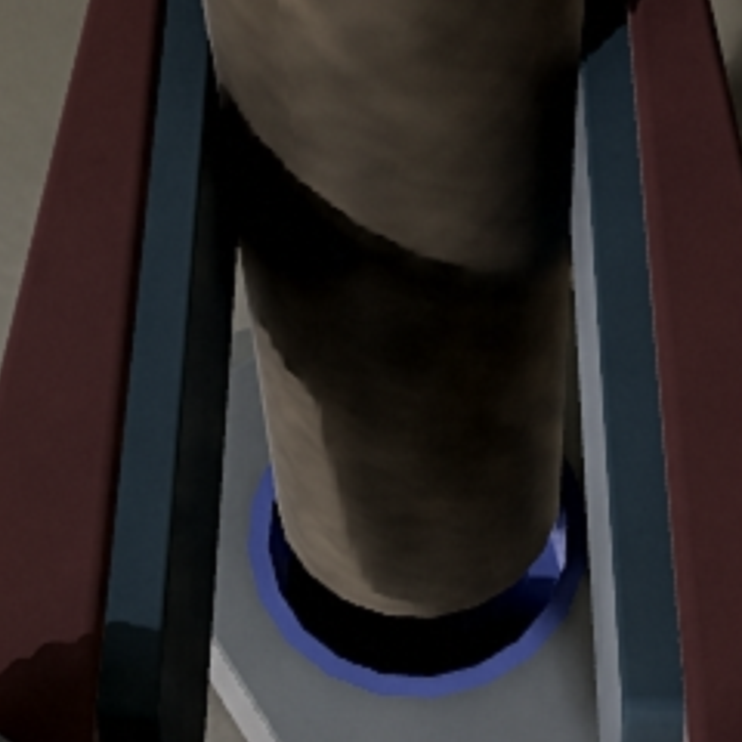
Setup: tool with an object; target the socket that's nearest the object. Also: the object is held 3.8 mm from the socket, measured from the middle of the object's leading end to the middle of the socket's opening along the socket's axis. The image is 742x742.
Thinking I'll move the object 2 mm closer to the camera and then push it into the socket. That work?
Not yet. Swing the object's tail end 6° closer to the camera, pivoting on its leading end. Then make that move, and slide it straight in.
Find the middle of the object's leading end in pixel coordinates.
(418, 497)
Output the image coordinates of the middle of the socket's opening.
(417, 532)
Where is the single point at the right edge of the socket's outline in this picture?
(566, 517)
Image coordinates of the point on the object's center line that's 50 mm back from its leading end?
(402, 161)
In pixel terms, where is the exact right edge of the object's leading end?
(555, 485)
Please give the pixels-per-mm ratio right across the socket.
11.6
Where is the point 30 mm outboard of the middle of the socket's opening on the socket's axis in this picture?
(402, 393)
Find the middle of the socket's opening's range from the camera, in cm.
20.7 cm
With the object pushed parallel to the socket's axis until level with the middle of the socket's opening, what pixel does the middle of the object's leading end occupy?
(420, 513)
